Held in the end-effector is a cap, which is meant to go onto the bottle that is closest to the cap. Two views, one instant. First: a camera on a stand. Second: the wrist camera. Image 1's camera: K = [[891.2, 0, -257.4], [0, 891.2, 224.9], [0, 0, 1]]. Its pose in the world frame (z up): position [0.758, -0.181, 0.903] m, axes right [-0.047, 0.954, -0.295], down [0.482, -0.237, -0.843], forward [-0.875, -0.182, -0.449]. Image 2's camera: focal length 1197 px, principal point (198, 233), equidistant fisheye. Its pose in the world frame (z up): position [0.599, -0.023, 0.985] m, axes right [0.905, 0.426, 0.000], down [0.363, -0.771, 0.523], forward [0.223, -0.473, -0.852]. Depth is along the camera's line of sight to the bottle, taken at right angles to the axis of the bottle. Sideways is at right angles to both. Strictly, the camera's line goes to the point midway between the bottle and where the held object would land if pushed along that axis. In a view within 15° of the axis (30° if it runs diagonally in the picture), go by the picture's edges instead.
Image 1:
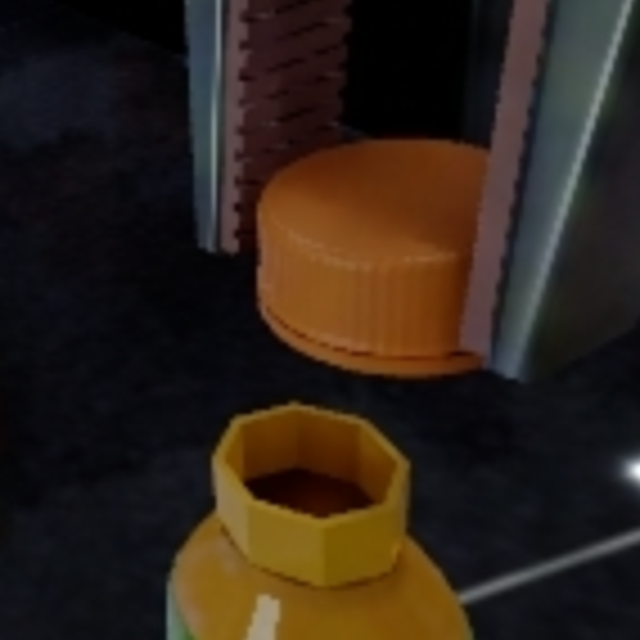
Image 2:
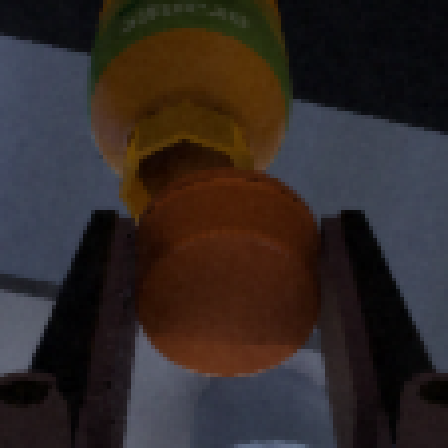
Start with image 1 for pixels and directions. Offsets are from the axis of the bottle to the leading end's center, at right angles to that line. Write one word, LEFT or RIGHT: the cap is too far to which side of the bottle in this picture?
RIGHT

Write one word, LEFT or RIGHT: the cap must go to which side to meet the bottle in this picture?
LEFT

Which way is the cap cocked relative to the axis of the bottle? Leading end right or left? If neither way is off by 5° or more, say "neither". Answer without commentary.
neither
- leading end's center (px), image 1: (391, 296)
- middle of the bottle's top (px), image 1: (307, 460)
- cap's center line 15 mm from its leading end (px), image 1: (389, 207)
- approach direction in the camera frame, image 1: [0.30, 0.84, 0.45]
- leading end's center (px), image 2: (226, 247)
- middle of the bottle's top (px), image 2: (187, 193)
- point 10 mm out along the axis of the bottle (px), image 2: (186, 219)
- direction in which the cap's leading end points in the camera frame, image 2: [0.00, -0.57, 0.82]
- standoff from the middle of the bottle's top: 32.1 mm
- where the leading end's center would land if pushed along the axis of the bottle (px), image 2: (223, 159)
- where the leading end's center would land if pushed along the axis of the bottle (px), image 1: (385, 463)
